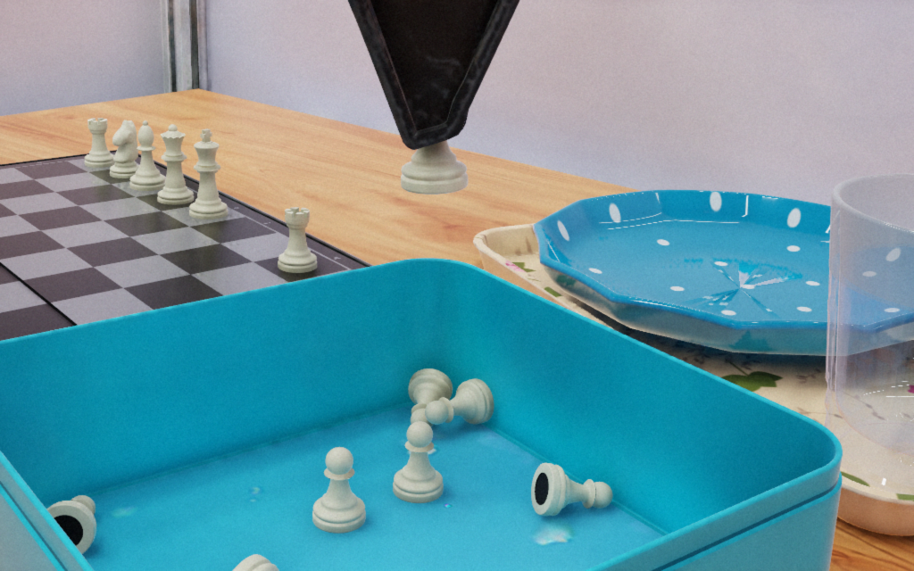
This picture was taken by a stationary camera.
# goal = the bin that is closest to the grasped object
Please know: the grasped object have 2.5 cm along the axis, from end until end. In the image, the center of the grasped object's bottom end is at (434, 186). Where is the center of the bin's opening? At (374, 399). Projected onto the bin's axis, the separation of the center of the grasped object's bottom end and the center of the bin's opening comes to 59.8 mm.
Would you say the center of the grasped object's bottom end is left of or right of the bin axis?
Right

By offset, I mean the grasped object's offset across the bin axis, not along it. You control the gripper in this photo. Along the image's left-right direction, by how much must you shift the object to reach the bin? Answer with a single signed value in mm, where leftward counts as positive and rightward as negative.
+14 mm

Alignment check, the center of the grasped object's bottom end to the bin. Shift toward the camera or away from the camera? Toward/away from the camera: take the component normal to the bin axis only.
Away

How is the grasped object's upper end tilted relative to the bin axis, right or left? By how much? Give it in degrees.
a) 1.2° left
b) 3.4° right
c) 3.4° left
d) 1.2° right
c

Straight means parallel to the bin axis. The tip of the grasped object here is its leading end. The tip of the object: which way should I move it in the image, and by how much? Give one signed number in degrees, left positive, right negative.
3.4°

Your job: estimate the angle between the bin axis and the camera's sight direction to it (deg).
64.4°

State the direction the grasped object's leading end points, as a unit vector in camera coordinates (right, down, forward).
[0.02, 0.94, 0.33]

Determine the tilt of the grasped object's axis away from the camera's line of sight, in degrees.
75.5°

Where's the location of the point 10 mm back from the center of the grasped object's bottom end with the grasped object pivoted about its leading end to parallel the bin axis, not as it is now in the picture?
(435, 145)

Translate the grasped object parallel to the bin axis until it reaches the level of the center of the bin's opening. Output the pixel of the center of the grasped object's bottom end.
(426, 408)
